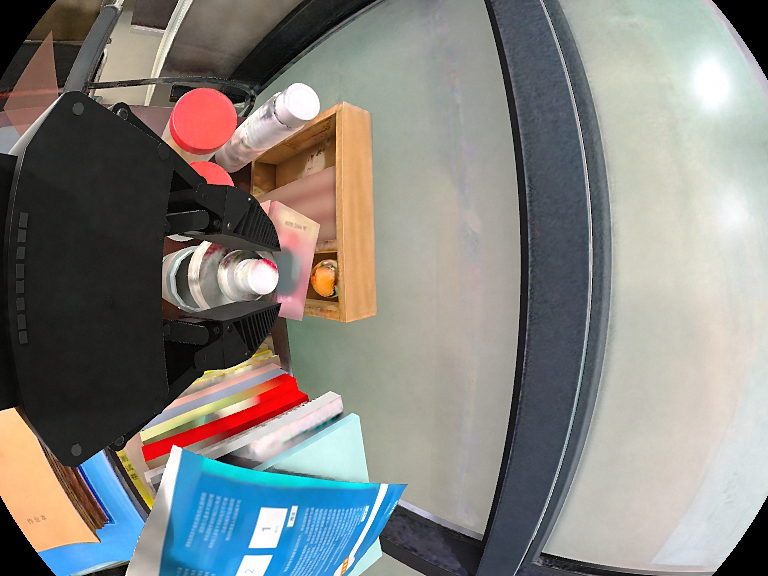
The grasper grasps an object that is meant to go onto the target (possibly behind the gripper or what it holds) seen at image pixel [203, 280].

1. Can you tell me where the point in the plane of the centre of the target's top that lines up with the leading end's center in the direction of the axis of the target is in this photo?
(209, 275)

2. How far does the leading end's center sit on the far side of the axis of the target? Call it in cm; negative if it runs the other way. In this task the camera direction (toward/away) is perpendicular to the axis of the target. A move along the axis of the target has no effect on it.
0.5

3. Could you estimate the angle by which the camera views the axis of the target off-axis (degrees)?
15

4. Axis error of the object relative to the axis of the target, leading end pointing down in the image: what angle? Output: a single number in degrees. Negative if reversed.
0

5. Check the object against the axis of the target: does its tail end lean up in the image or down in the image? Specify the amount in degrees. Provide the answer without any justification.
0°

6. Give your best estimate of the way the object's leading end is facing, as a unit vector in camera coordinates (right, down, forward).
[-0.78, -0.04, 0.62]

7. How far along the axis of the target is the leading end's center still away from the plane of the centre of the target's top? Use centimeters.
Can't tell exactly from this far: about 2.8 to 5.6 cm. A closer look would help.

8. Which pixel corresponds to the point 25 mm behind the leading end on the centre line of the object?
(242, 276)

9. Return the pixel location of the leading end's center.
(228, 275)

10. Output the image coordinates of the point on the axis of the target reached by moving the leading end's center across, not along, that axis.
(221, 281)

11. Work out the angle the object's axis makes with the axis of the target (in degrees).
2
